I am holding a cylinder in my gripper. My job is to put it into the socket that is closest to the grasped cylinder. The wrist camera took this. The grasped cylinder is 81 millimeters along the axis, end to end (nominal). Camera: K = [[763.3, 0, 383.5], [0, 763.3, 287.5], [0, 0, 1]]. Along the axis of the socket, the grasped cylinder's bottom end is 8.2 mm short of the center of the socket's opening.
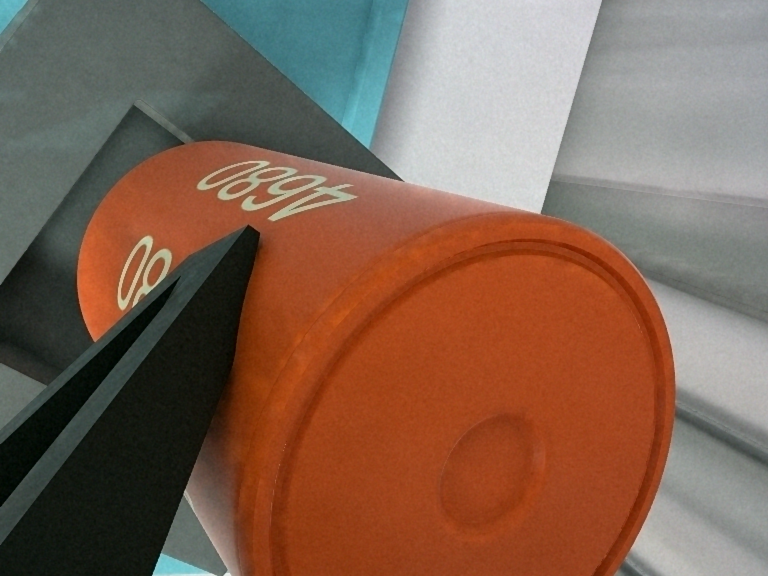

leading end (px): (216, 273)
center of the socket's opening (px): (172, 293)
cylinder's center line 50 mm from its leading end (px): (342, 364)
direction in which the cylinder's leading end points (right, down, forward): [-0.49, -0.24, 0.84]
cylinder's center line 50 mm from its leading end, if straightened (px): (335, 365)
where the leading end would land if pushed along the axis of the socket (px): (203, 263)
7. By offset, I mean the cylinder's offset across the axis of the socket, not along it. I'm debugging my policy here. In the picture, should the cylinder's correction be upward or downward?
Downward
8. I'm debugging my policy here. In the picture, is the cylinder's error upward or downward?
Upward
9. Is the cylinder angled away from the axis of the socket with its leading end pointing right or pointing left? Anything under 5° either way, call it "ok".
ok
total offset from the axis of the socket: 8 mm
